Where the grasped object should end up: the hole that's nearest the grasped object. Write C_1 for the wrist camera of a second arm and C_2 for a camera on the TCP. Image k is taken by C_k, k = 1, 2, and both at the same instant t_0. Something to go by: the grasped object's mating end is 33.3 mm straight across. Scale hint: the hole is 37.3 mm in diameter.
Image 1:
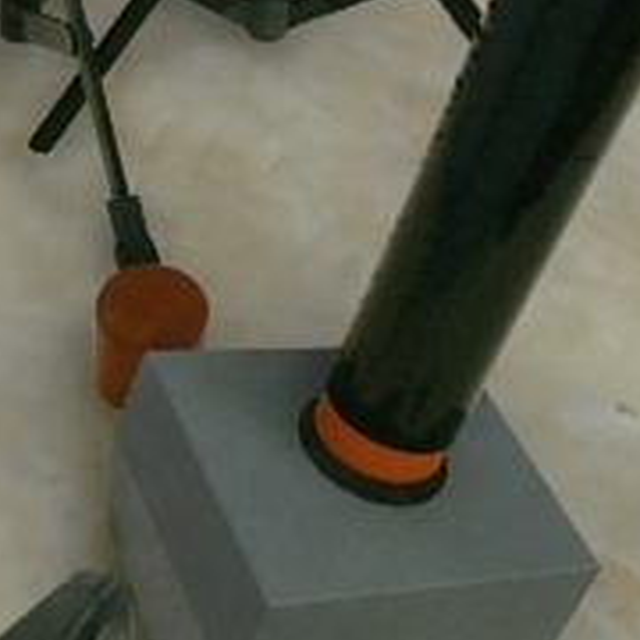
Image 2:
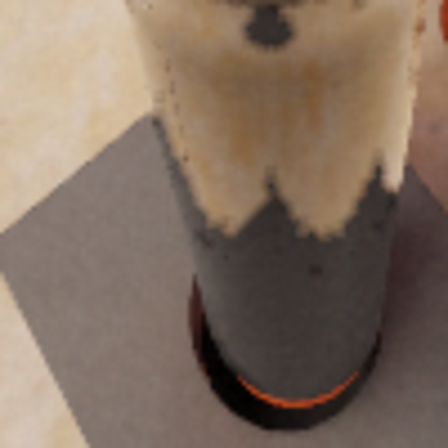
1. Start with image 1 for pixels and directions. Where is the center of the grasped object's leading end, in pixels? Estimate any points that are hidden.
[376, 438]

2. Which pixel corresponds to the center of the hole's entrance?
[373, 447]

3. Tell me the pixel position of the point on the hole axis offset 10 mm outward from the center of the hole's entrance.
[389, 416]

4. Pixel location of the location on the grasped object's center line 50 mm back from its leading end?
[458, 267]

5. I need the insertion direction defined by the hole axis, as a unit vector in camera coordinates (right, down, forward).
[-0.36, 0.77, 0.52]

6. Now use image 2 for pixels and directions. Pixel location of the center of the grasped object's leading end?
[294, 305]

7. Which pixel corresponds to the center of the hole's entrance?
[285, 307]

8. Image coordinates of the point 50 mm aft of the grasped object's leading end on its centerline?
[289, 221]

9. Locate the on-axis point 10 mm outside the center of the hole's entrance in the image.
[281, 293]

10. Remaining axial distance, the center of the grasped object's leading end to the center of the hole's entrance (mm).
1.4 mm

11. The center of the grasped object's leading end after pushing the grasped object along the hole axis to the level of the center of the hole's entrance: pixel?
[295, 307]

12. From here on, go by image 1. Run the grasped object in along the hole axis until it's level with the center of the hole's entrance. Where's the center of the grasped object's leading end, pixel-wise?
[374, 442]

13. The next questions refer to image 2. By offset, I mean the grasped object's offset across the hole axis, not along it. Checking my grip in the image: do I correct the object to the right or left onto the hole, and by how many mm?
Left, 1.7 mm

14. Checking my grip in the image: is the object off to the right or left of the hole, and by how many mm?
Right, 1.7 mm

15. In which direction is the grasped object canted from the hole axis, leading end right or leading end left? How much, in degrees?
Left, 3.7°

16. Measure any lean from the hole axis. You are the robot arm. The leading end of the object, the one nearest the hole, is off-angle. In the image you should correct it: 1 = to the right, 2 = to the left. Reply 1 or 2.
1
